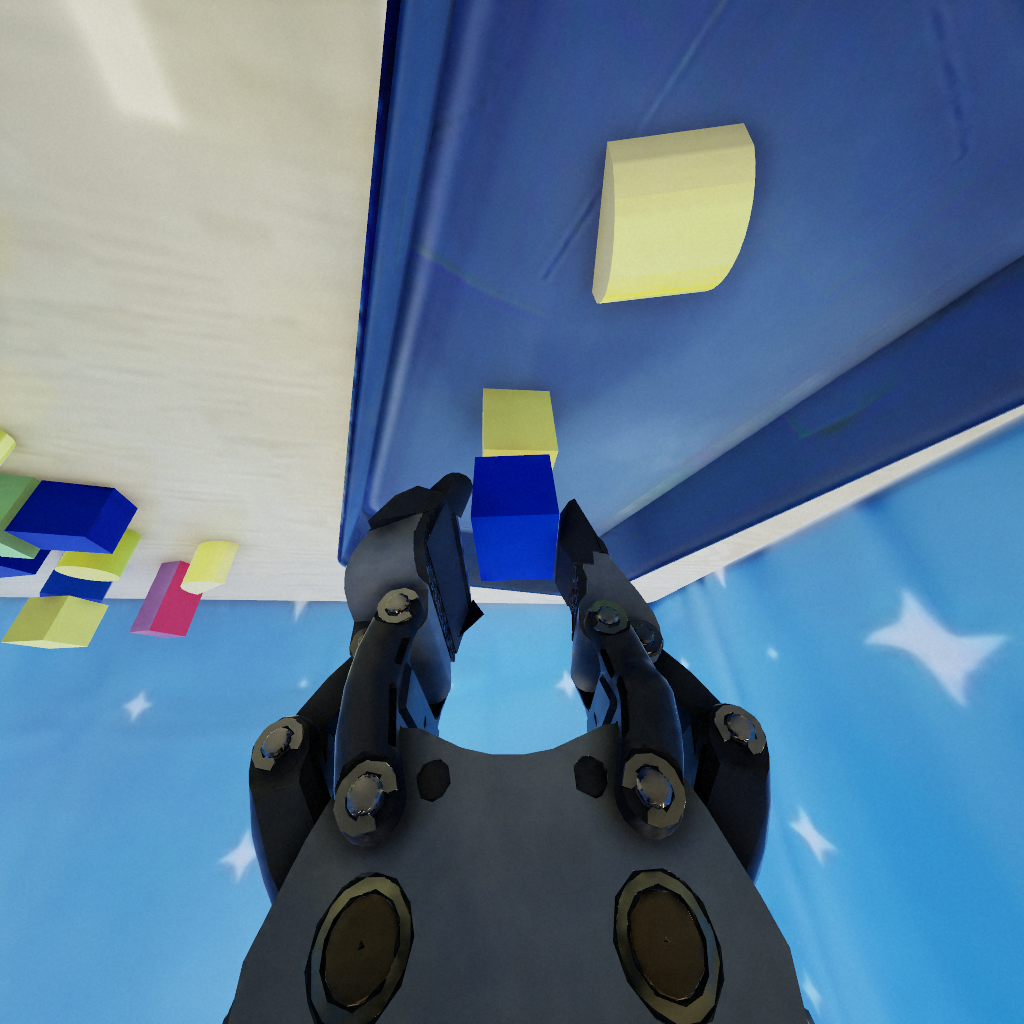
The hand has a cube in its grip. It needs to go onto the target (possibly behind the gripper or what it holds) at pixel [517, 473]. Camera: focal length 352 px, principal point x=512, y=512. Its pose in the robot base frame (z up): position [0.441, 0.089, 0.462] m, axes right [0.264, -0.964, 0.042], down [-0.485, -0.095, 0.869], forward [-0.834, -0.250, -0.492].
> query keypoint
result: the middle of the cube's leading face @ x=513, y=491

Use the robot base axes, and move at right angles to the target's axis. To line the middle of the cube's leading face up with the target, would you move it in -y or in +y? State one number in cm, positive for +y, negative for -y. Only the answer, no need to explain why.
-0.11
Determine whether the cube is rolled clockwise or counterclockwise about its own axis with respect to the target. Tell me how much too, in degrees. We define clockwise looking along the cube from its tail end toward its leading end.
6° counterclockwise
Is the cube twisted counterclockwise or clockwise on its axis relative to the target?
Counterclockwise
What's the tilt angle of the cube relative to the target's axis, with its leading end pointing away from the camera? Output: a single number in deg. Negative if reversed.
14
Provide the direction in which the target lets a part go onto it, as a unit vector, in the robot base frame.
[0.00, 0.00, -1.00]
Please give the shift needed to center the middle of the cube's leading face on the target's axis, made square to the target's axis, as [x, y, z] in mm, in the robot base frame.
[3.6, -1.1, 0.0]
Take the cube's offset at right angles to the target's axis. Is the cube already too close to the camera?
No
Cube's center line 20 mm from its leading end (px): x=515, y=529
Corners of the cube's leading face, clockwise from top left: x=475, y=457, x=549, y=454, x=545, y=519, x=483, y=522
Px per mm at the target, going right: 2.5
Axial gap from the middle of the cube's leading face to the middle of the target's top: 0.66 cm
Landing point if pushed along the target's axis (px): x=512, y=477
